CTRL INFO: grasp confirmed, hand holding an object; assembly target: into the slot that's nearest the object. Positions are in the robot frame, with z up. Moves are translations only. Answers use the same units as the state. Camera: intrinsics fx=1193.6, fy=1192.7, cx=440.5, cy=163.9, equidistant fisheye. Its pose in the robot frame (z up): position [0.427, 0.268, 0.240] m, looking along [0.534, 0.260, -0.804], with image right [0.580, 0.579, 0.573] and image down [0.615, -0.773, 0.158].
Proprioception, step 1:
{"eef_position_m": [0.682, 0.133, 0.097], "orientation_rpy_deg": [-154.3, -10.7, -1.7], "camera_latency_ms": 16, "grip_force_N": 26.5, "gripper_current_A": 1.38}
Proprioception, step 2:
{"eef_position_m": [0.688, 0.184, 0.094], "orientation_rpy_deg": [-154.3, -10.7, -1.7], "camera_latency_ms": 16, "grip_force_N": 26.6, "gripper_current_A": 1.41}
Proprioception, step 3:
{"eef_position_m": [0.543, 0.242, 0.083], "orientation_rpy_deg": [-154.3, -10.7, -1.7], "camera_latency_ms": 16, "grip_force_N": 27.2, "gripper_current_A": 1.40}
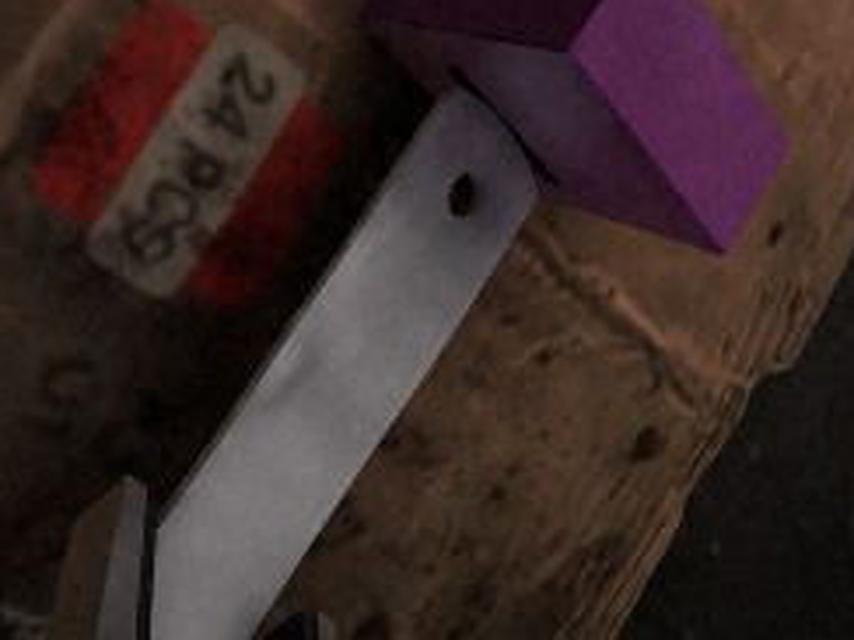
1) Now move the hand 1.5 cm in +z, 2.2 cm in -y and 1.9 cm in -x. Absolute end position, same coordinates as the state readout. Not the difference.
[0.524, 0.220, 0.098]
